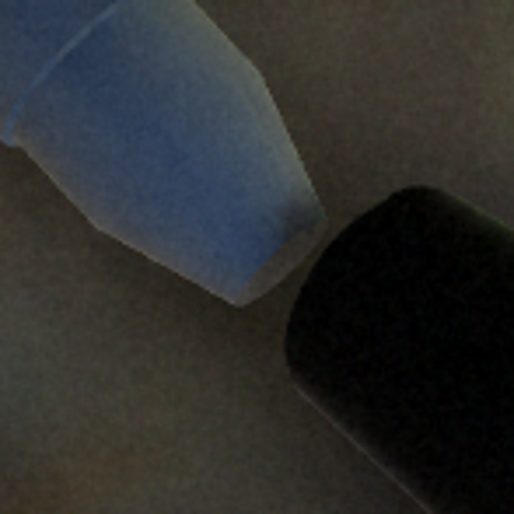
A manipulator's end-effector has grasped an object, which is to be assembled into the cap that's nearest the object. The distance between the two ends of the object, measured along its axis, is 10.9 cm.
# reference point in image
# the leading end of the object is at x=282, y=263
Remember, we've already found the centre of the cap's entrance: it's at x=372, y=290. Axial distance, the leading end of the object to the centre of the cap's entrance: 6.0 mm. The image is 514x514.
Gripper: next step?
Swing the object's tail end 10° down in the image and 20° away from the camera, pivoting on its leading end. Move the object 0.002 m up in the image and 0.001 m away from the camera. Then slide it straight in.
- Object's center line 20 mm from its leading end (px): x=74, y=38
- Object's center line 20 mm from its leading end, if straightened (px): x=72, y=104
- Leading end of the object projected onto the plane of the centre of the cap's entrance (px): x=346, y=312
